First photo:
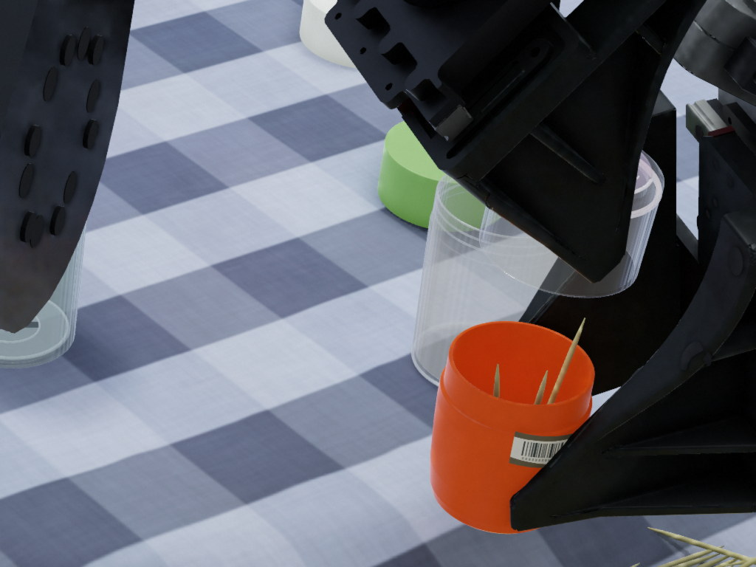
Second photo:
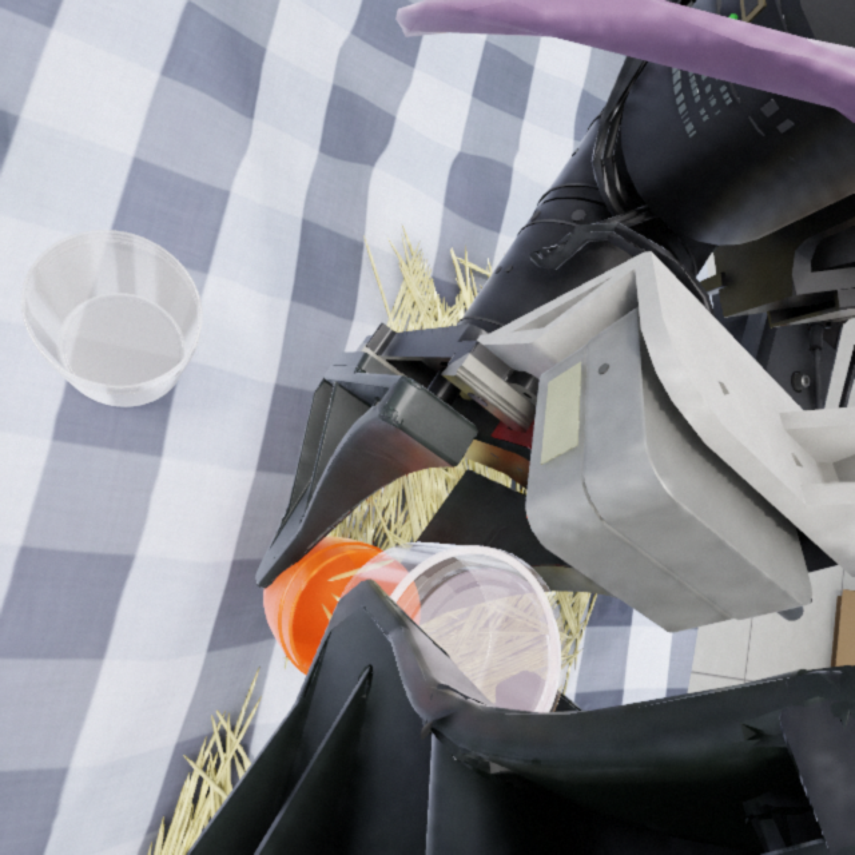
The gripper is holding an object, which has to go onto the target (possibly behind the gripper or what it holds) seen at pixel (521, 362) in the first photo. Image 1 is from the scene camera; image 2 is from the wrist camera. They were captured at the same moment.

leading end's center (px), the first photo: (558, 254)
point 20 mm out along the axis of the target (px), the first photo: (532, 307)
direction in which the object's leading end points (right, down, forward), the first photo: [-0.20, 0.84, 0.51]
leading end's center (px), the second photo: (415, 634)
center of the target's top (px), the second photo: (358, 619)
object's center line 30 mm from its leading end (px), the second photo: (477, 660)
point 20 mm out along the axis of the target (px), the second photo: (381, 635)
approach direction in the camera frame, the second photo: [-0.44, 0.06, 0.90]
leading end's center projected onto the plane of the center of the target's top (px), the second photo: (365, 604)
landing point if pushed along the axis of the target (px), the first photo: (537, 360)
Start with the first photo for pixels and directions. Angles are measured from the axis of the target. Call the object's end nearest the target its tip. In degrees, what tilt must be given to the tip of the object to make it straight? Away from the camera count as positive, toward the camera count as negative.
+2.4°
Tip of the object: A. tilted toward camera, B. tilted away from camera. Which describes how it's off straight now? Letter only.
A
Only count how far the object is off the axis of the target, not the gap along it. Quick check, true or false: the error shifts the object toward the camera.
False
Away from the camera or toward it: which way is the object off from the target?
away
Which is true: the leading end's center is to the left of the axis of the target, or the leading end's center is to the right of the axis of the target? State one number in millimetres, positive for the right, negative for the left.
4
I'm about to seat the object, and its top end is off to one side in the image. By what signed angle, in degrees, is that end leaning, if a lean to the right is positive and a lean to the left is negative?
3.3°
